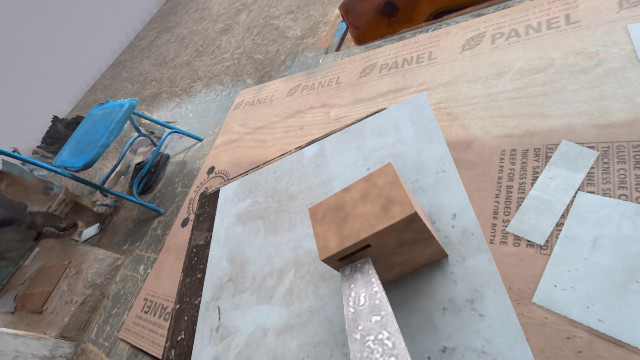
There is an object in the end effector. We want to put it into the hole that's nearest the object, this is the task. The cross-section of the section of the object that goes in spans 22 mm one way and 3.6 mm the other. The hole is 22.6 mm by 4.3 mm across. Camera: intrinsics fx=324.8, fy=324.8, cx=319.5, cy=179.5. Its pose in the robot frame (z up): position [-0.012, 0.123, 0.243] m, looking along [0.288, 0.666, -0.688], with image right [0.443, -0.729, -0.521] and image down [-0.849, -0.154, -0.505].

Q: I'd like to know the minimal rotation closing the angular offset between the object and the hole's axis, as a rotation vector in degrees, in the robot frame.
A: [14, -14, -5]
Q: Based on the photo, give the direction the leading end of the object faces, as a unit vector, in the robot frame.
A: [0.60, 0.72, -0.35]
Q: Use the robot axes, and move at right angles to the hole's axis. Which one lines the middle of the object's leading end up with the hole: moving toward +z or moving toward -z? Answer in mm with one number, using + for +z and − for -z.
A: 6
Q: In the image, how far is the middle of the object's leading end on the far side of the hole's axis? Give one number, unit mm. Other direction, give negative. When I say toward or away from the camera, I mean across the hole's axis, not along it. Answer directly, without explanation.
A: 7
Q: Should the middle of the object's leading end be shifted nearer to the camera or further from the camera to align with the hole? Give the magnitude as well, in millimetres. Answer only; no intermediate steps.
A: Nearer, 7 mm
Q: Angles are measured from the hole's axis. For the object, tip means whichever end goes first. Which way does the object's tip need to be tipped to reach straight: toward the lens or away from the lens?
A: Toward the lens, by 21°.
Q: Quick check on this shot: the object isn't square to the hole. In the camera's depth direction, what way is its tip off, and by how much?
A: Away from the camera, 21°
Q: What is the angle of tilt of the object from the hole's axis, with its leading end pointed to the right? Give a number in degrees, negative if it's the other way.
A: 2
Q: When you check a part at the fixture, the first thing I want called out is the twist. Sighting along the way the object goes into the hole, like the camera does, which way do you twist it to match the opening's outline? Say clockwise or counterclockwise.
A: counterclockwise
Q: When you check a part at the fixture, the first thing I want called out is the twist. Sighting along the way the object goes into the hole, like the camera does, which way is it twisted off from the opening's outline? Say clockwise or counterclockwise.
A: clockwise
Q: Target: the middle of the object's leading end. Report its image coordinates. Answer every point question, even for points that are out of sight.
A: [355, 264]
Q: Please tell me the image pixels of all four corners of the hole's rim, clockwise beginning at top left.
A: [336, 260], [369, 243], [372, 246], [339, 262]
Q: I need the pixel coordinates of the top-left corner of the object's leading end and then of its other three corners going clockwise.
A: [339, 268], [369, 256], [371, 259], [341, 272]
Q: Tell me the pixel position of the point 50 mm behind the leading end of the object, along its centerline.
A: [374, 337]
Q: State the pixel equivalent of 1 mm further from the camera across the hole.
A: 0.8
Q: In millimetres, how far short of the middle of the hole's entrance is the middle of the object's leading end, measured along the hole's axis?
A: 3 mm
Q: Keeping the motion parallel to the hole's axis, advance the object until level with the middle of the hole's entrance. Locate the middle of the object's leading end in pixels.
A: [353, 259]
